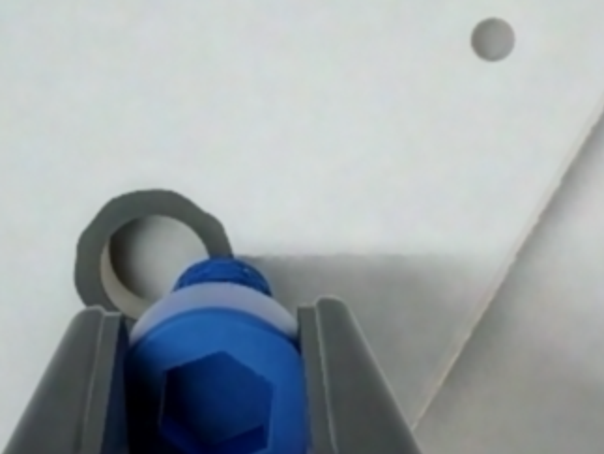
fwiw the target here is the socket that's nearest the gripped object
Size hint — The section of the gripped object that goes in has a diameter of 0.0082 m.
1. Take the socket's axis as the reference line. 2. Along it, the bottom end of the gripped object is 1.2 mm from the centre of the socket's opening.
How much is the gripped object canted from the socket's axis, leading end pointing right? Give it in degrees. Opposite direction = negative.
0.0
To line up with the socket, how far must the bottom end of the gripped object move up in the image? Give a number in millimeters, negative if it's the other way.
+2.7
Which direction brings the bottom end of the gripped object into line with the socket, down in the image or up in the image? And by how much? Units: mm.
2.7 mm up
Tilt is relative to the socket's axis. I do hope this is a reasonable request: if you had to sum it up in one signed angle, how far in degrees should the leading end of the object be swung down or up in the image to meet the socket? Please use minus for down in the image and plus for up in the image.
-2.1°
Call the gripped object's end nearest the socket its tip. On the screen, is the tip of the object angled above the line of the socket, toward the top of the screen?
Yes
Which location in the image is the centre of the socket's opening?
x=154, y=270
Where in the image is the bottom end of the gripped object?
x=221, y=307
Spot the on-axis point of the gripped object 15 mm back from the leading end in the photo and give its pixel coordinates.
x=218, y=355
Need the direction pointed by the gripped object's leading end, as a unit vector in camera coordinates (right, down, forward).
[0.04, -0.14, 0.99]
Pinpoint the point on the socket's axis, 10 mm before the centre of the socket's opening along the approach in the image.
x=147, y=293
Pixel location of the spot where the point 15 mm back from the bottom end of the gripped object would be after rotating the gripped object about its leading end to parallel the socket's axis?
x=218, y=347
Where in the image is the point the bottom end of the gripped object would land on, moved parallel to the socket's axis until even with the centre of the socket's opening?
x=221, y=304
